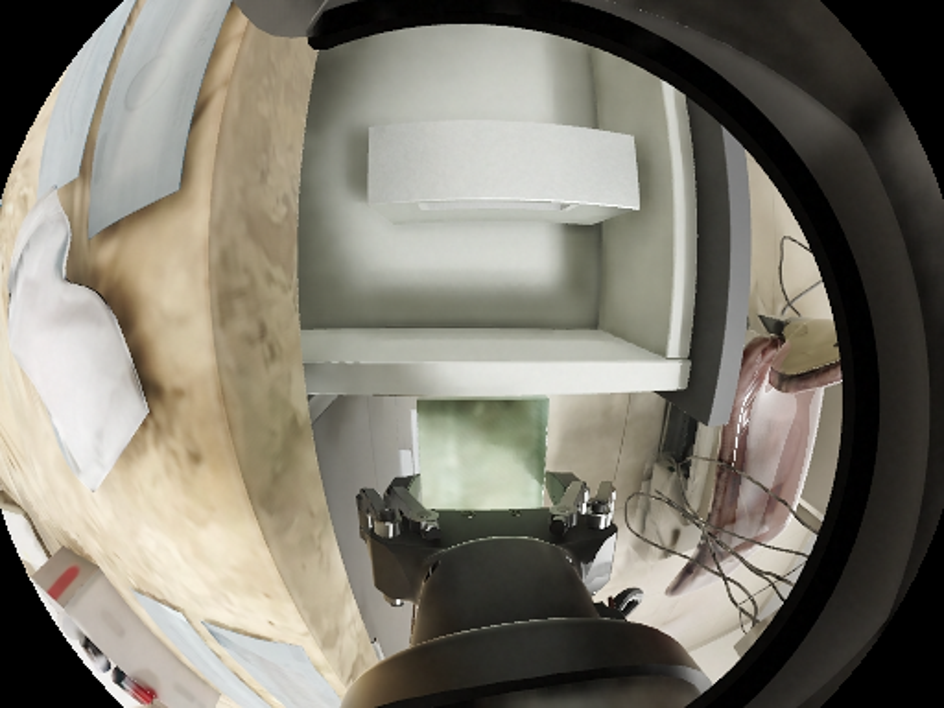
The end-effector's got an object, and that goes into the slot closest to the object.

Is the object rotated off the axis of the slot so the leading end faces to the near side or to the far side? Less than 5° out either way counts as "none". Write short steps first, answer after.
If it were straight, the object would be seen about 110° from end-on
It's seen about 103° from end-on
Its back end leans 110 - 103 = 7° to the near side, so its leading end points to the far side
Final answer: Far side
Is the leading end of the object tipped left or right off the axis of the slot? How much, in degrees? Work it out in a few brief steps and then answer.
Leading end at (482, 396)
50 mm back along its center line: (482, 469)
If it were straight, that would be at (483, 465)
The difference has a component of 0.7 px left
At about 1.51 px/mm, that's 0.7 / 1.51 = 0.5 mm
Its back end leans asin(0.5 / 50) = 1° that way, so its leading end points right
Final answer: 1° right
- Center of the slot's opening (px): (498, 205)
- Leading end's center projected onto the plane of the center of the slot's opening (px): (479, 205)
